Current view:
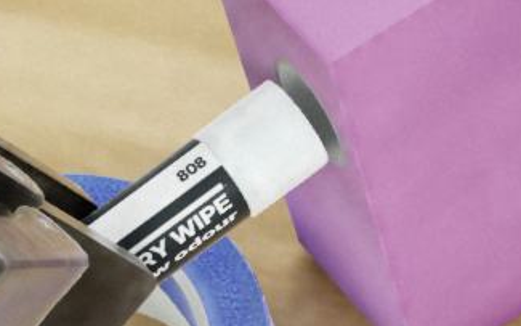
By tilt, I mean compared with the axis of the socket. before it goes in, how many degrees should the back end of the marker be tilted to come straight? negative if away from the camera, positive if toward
+3°
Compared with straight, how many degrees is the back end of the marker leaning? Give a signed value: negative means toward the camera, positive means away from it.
+3°
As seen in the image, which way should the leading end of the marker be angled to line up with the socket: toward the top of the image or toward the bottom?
bottom
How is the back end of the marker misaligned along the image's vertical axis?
Tilted down
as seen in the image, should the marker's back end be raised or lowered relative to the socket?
it should be raised.
